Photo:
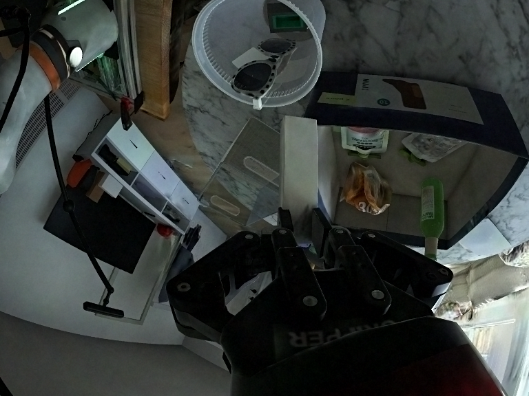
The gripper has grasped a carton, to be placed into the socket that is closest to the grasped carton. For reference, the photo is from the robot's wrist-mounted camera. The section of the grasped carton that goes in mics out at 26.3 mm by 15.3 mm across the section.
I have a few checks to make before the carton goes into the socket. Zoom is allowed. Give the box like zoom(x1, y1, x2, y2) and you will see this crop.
zoom(180, 0, 460, 280)
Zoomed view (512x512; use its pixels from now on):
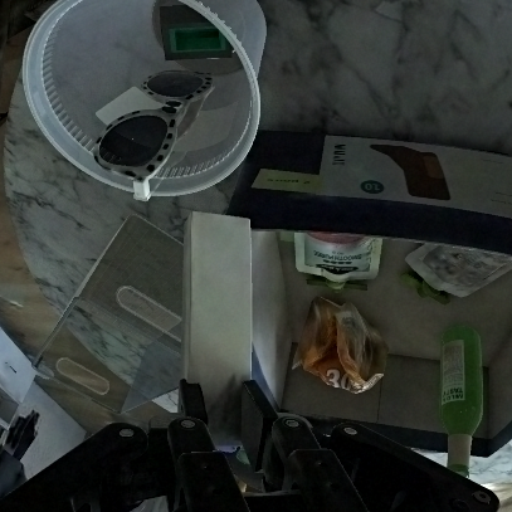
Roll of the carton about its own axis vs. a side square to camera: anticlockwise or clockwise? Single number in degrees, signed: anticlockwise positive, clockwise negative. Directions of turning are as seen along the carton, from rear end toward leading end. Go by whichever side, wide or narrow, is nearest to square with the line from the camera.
-17.3
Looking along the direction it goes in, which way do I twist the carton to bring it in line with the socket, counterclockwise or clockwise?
Twist it 15.8° counterclockwise.
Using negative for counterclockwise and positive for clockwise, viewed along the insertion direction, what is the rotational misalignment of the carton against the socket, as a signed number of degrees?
+15.8°
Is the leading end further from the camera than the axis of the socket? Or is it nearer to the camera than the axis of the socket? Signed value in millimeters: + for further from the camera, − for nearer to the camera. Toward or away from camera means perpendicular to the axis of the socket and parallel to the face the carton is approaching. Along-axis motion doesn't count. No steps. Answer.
-0.6
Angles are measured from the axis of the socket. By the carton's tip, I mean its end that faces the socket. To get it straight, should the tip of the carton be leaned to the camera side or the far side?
Lean it 3.4° to the far side.
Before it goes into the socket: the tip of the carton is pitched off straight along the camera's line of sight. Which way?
Toward the lens
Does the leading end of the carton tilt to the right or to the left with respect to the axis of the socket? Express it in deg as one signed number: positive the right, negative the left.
3.2
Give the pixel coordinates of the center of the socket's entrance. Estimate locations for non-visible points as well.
[198, 39]
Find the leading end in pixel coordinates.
[216, 220]
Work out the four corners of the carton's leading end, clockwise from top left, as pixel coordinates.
[191, 210], [250, 218], [238, 230], [183, 224]
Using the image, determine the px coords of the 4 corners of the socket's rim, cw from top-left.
[173, 30], [221, 28], [221, 48], [176, 50]
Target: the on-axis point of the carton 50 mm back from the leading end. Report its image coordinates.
[216, 332]
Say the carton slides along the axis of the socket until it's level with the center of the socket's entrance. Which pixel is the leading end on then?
[197, 38]
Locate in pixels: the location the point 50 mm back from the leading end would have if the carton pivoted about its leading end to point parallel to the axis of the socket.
[223, 331]
